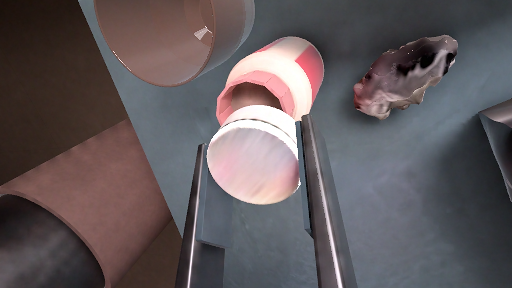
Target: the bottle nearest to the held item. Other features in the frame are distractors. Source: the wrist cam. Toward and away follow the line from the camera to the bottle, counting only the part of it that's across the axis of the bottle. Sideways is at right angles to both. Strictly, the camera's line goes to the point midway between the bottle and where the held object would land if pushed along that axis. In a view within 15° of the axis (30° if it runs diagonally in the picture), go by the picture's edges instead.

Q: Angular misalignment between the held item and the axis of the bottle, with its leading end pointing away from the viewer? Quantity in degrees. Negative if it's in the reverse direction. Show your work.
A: Leading end at [262, 144]
10 mm back along its center line: [257, 156]
If it were straight, that would be at [255, 155]
The difference has a component of 0.0 px away from the viewer
At about 1.86 px/mm, that's 0.0 / 1.86 = 0.0 mm
Its back end leans asin(0.0 / 10) = 0° that way
Final answer: 0
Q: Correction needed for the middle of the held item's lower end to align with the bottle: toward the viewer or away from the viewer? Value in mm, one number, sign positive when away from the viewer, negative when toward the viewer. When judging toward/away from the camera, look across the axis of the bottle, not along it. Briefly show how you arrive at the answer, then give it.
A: Leading end at [262, 144], bottle at [250, 116]
Gap along the axis ≈ 3.0 mm
Pushed straight on, it lands at [264, 141]
Its miss has a component of 12.0 px away from the viewer
Scale that way ≈ 1.83 px/mm
Offset = 12.0 / 1.83 = 6.6 mm
Final answer: -6.6
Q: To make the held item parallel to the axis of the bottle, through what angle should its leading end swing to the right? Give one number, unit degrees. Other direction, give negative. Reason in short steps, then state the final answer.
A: Leading end at [262, 144]
10 mm back along its center line: [257, 156]
If it were straight, that would be at [255, 155]
The difference has a component of 2.4 px to the right
At about 2.29 px/mm, that's 2.4 / 2.29 = 1.0 mm
Its back end leans asin(1.0 / 10) = 6° that way, so its leading end points to the left
Final answer: 6
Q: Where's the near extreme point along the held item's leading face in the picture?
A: [288, 113]
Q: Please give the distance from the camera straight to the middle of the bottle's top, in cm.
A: 12.7 cm
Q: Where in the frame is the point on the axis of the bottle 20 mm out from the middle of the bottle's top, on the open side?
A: [234, 134]
